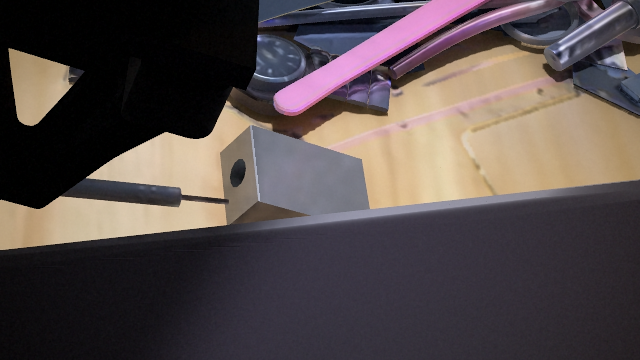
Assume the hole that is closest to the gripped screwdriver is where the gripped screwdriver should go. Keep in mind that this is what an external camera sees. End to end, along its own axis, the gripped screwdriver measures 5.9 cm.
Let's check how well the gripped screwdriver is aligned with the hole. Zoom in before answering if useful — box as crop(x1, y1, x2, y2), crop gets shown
crop(100, 100, 260, 260)
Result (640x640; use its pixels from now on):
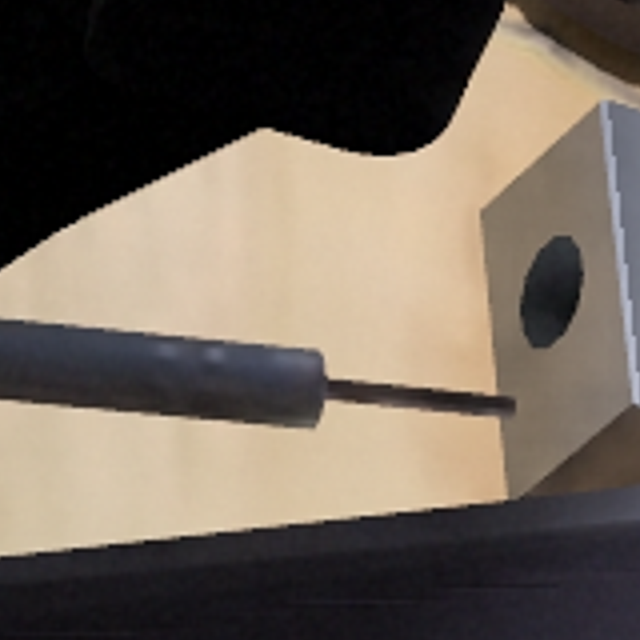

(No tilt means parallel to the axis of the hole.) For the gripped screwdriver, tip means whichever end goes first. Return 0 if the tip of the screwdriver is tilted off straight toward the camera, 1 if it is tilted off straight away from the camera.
0

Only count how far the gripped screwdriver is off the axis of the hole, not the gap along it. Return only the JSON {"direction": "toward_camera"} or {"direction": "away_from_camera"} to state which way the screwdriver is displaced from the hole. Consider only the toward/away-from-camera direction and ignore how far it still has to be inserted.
{"direction": "toward_camera"}

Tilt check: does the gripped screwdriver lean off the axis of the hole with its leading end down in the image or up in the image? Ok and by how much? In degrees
up, 9 degrees

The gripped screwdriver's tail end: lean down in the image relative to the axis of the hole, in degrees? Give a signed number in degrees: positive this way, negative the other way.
9

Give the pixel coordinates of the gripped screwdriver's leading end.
(512, 408)

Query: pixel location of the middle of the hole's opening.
(551, 292)

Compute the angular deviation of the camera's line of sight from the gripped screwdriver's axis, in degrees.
72 degrees

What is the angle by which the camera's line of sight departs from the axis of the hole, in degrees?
60 degrees

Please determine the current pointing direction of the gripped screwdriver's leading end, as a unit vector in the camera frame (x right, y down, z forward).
[0.92, 0.10, 0.38]

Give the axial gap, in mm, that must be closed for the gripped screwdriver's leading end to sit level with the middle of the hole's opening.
1 mm

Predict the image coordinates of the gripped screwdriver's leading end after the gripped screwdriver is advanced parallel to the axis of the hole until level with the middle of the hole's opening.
(529, 412)
